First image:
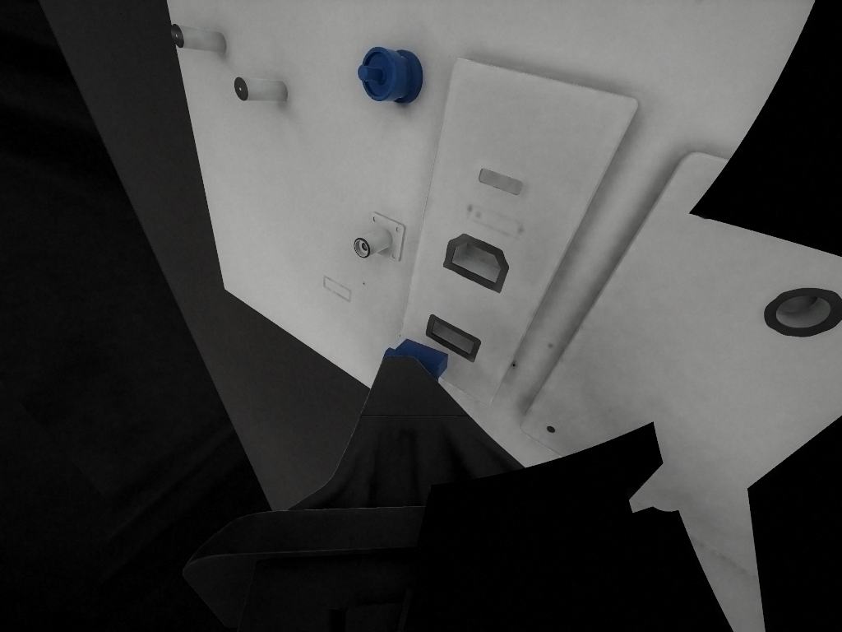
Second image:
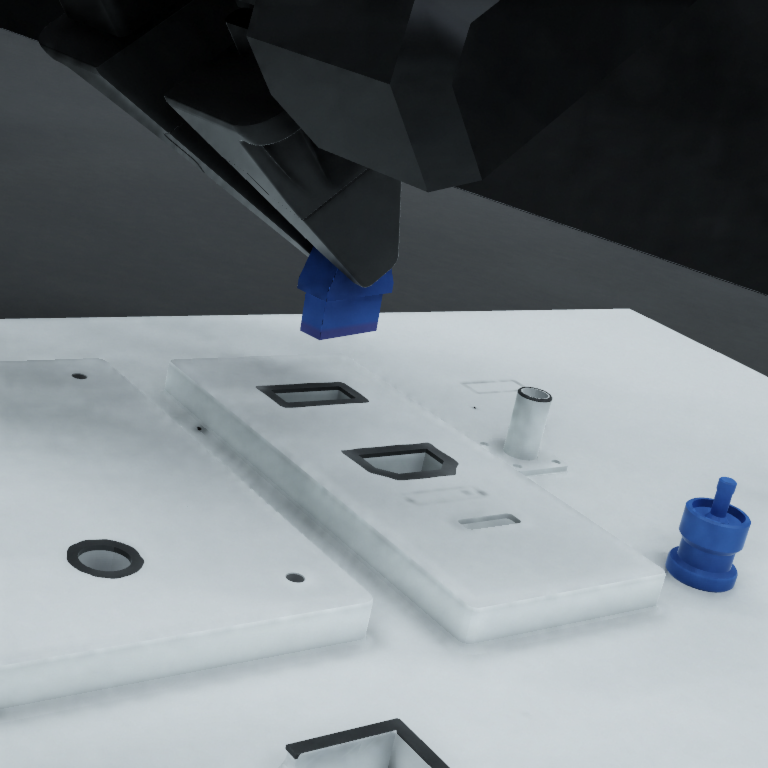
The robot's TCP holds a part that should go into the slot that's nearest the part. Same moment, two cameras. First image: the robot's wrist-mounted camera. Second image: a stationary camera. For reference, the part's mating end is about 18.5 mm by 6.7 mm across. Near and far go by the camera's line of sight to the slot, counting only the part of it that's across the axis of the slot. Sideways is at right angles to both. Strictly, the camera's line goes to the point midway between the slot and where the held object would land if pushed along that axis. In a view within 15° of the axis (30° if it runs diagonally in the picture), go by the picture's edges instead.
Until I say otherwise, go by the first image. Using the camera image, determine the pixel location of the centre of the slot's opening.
[451, 337]
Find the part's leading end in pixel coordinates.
[426, 352]
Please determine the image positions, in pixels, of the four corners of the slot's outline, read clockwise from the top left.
[434, 320], [474, 342], [469, 355], [430, 333]
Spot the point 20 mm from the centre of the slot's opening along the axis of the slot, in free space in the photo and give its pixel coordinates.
[426, 363]
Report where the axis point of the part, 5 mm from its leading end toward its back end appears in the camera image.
[419, 359]
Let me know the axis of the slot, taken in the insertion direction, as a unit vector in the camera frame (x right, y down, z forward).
[0.54, -0.43, 0.72]
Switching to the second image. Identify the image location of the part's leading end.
[338, 330]
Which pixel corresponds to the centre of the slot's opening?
[313, 394]
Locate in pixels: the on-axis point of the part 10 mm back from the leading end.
[345, 289]
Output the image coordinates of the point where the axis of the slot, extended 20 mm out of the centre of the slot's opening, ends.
[329, 313]
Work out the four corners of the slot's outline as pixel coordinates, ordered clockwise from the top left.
[270, 389], [339, 386], [356, 398], [286, 402]
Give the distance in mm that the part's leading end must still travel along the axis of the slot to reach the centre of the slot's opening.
16.0 mm
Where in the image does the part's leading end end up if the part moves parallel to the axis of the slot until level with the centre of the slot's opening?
[325, 395]
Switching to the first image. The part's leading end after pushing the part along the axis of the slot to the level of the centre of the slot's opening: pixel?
[446, 333]
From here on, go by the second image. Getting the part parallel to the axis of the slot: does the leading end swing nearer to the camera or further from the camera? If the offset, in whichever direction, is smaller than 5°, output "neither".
neither
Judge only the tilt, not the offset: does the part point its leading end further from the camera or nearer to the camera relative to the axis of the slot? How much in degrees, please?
further, 1°
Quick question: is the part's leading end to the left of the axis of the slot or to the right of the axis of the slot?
right
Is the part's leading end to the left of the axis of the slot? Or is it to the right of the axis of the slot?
right
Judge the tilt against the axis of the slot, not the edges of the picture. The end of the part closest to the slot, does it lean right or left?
It leans right.
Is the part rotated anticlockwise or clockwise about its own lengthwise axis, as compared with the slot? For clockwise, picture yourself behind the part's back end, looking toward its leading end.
anticlockwise
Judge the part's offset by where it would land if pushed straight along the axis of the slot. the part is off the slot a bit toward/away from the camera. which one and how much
away, 1.1 mm
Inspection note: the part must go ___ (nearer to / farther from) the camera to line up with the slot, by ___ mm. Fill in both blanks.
Nearer to, 1.1 mm
